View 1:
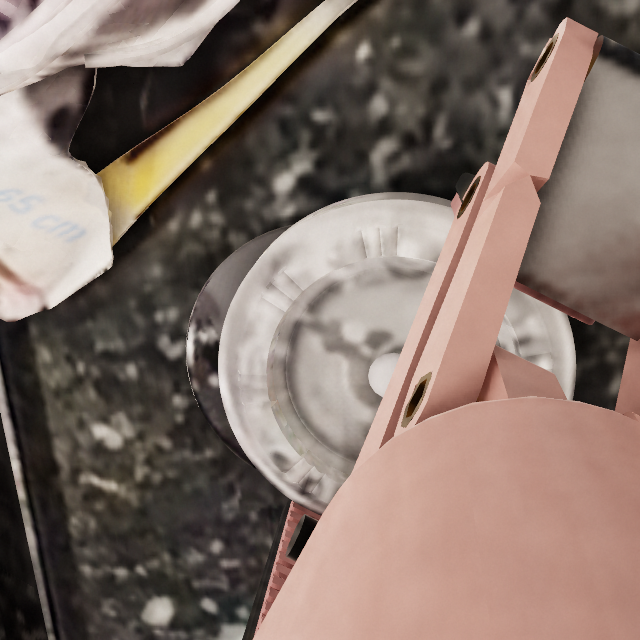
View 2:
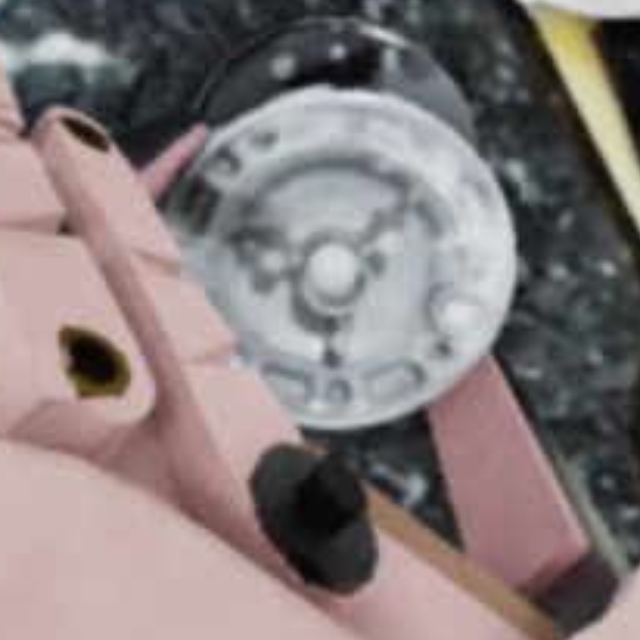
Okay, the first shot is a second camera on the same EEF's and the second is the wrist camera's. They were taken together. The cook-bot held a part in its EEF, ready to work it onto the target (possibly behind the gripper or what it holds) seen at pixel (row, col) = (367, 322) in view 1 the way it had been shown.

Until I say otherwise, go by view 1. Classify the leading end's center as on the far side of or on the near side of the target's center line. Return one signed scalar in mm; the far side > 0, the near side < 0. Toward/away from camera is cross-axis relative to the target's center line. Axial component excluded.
-8.9
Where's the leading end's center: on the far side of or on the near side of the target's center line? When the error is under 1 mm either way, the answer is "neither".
Near side
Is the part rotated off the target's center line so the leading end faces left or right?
Left
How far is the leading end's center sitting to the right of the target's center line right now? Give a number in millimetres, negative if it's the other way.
15.7
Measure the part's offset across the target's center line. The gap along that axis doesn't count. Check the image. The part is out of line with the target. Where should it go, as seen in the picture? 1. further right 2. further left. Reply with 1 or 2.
2
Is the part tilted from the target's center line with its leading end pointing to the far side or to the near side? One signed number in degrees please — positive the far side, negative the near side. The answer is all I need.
1
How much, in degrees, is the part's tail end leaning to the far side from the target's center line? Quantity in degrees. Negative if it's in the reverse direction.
-1
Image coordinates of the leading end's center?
(393, 359)
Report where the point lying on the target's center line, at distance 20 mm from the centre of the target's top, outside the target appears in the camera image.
(308, 400)
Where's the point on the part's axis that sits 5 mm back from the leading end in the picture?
(393, 366)
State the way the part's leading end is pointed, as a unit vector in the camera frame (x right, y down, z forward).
[0.09, -0.30, 0.95]
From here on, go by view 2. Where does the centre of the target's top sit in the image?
(330, 170)
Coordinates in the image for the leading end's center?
(332, 250)
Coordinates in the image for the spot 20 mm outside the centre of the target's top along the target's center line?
(331, 188)
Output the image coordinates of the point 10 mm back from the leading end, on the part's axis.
(332, 266)
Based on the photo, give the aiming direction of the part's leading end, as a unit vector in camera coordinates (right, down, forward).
[0.03, -0.22, 0.98]
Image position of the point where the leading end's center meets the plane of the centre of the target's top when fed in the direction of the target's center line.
(332, 244)
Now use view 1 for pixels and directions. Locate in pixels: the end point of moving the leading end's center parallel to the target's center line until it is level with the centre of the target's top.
(394, 352)
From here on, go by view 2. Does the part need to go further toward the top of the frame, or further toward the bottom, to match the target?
Further toward the top
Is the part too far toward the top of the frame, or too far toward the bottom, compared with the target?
Too far toward the bottom
